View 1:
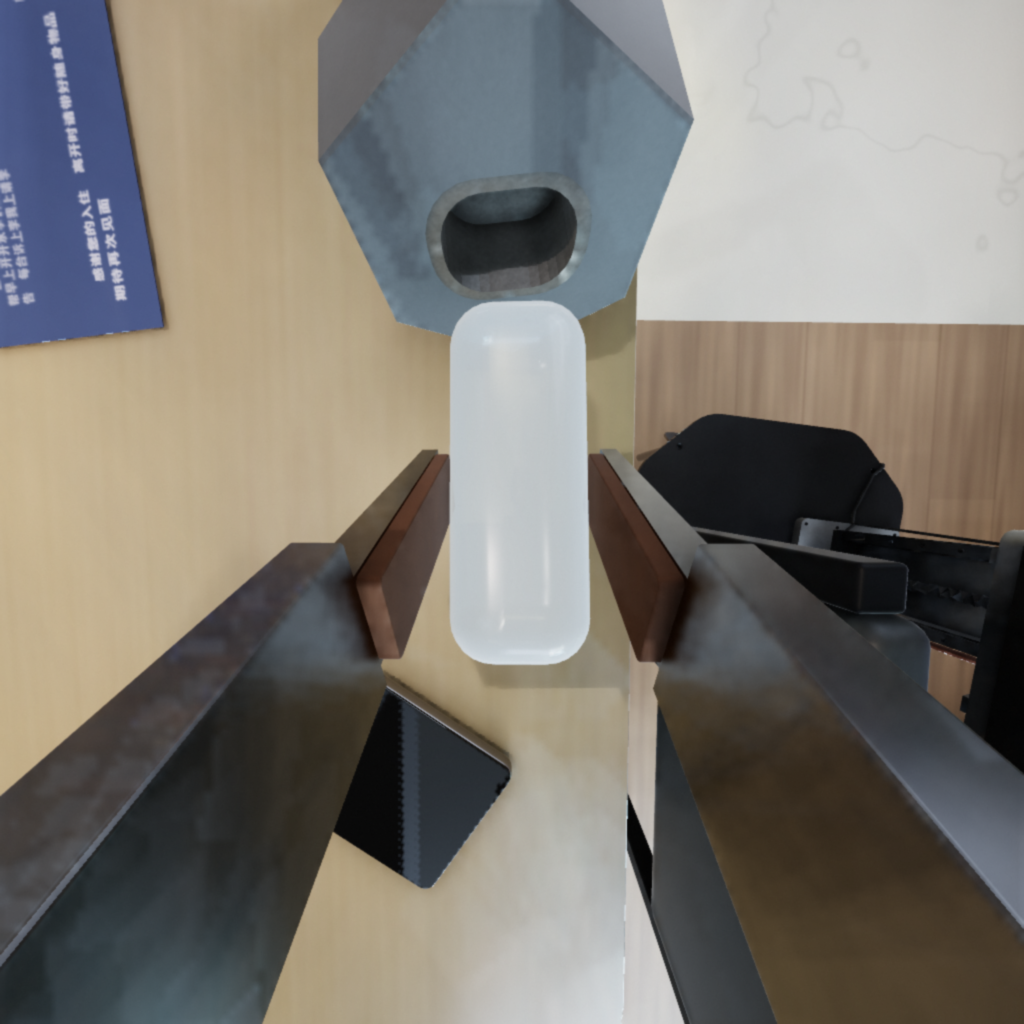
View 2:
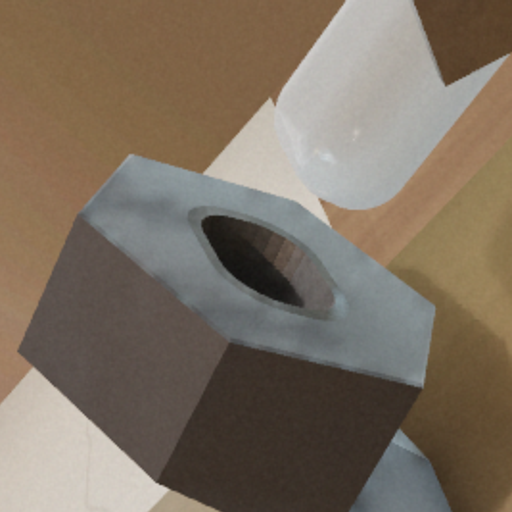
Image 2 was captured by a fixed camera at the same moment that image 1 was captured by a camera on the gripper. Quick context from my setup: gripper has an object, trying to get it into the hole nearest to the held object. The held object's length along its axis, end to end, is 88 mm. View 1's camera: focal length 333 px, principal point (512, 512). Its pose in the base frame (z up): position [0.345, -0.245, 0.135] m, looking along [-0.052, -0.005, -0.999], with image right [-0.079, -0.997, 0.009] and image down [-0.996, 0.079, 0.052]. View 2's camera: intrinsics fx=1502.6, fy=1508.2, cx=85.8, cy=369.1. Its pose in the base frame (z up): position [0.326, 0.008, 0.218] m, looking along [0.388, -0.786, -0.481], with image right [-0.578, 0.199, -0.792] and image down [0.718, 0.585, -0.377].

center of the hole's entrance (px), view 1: (509, 247)
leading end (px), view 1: (517, 314)
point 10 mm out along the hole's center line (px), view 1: (513, 278)
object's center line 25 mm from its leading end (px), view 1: (518, 409)
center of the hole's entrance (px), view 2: (267, 261)
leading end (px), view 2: (311, 177)
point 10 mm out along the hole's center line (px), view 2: (287, 221)
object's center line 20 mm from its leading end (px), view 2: (369, 101)
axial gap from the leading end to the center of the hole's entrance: 20.8 mm
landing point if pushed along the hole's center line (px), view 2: (267, 261)
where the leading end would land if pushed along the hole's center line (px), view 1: (508, 247)
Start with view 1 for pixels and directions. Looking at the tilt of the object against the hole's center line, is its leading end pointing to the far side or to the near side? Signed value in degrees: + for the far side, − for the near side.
-7
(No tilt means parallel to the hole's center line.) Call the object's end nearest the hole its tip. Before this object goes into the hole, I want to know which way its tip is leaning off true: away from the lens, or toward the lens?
Toward the lens
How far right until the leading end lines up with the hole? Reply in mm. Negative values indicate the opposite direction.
0.2
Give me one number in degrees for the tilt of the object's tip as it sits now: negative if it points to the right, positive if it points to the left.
-6°
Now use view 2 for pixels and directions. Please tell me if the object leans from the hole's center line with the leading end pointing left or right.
left
